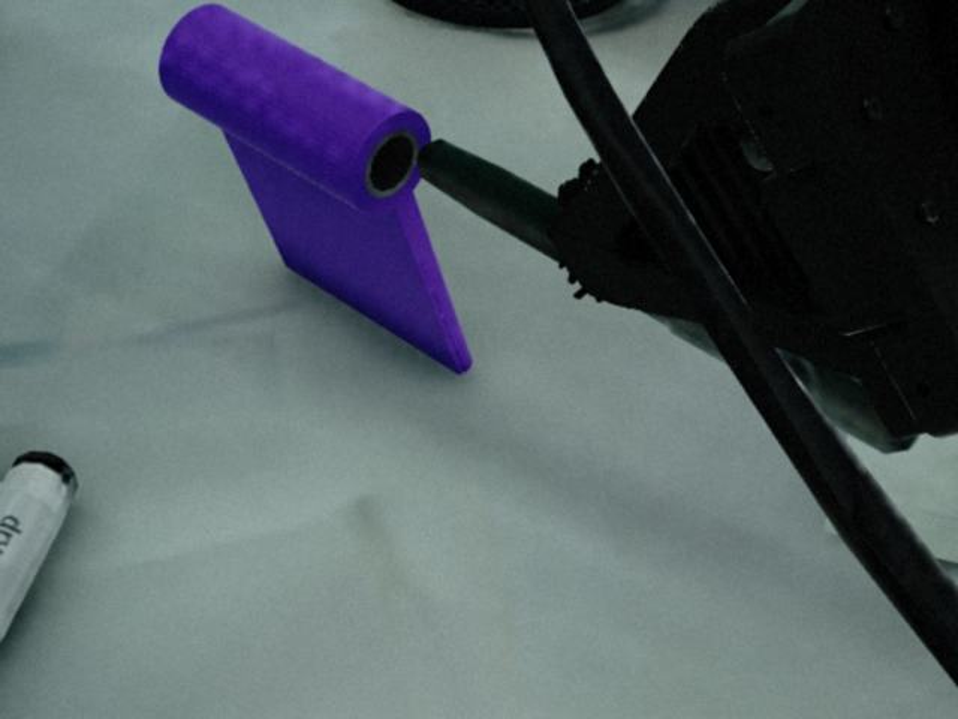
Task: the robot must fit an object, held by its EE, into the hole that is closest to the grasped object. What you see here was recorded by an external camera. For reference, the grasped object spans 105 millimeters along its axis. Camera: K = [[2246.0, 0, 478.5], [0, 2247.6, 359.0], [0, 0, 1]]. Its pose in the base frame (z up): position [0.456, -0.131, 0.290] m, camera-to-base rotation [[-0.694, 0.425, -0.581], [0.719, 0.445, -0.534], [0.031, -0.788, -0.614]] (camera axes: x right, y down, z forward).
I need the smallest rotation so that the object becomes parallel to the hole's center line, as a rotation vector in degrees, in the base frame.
[9, 0, -10]

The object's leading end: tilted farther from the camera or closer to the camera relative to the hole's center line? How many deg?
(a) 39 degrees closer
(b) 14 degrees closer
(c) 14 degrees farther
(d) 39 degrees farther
b

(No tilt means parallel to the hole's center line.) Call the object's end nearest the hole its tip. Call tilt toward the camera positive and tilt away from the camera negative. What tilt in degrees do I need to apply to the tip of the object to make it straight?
-14°

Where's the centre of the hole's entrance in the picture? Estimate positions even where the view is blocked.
(391, 163)

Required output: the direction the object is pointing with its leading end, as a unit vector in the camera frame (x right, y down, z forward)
[-0.82, -0.48, 0.32]

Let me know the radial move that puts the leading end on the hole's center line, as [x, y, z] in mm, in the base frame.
[5.3, 0.0, -1.2]

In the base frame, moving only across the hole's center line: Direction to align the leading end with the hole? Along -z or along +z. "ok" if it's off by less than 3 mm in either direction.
ok

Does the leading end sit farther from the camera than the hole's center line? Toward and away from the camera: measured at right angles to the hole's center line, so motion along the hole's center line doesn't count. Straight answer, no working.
Yes

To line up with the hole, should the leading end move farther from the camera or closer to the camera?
Closer

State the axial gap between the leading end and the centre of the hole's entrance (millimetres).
2.8

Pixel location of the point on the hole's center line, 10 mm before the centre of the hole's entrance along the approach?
(430, 185)

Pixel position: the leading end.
(422, 153)

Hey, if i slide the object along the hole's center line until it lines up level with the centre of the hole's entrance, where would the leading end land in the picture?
(412, 147)

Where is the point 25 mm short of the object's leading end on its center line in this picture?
(533, 215)
